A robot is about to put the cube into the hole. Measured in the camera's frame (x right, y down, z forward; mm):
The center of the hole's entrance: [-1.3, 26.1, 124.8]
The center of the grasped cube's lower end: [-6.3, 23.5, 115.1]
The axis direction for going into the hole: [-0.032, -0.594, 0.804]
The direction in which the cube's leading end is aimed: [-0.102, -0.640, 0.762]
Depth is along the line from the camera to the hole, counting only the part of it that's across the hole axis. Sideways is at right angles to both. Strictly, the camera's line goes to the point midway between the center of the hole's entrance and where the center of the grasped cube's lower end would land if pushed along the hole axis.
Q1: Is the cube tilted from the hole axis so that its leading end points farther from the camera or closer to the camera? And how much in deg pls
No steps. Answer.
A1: Closer, 3 degrees
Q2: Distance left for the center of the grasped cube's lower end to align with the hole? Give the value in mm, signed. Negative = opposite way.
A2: -5.3
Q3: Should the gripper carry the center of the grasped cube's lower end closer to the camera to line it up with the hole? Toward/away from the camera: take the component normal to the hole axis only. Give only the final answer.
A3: No
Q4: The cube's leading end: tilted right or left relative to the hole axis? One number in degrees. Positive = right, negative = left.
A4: -4
